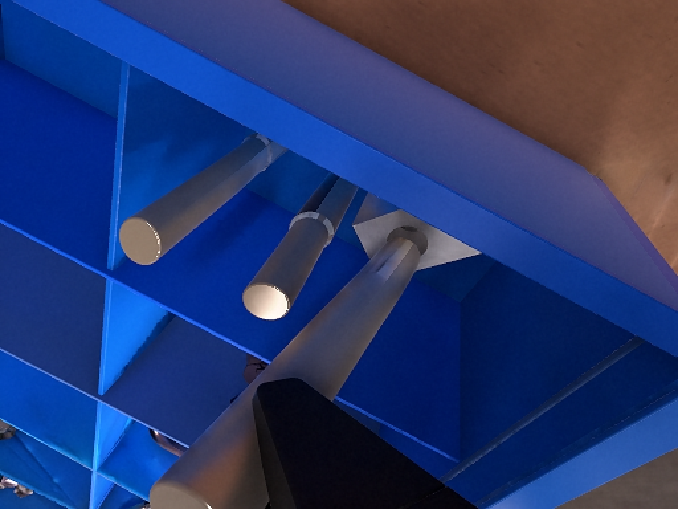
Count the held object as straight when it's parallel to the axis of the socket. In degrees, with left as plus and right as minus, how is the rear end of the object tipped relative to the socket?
+10.1°

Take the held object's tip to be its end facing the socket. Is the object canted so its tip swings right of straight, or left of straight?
Right

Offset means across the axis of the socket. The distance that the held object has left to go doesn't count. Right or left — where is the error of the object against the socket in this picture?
Left

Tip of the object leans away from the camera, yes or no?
Yes
